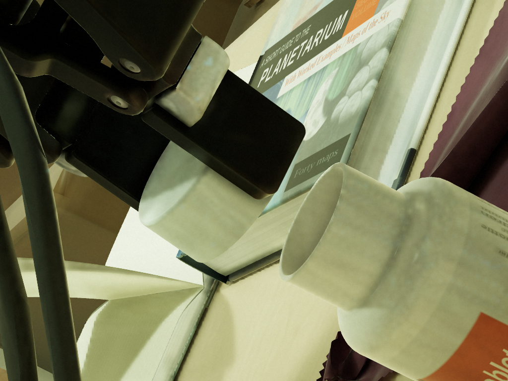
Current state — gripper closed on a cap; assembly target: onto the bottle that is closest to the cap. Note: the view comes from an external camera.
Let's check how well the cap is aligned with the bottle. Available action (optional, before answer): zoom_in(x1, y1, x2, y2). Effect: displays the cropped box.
zoom_in(70, 20, 380, 330)
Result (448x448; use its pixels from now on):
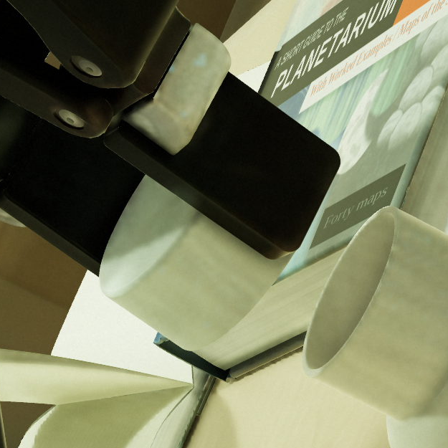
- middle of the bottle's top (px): (349, 290)
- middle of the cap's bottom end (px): (253, 246)
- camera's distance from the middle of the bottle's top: 48.0 cm
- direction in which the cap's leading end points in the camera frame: [0.78, 0.54, 0.30]
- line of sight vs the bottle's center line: 75°
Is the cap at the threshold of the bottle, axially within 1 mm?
no
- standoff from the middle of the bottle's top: 18.7 mm
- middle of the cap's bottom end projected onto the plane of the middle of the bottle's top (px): (344, 292)
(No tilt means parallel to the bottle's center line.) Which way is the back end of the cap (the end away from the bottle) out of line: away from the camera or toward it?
Toward it
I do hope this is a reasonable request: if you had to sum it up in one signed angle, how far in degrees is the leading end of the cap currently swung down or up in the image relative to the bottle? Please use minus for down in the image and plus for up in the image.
-7°
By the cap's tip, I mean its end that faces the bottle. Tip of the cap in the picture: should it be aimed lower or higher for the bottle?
higher
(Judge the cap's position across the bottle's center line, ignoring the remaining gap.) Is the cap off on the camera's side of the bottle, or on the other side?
the other side
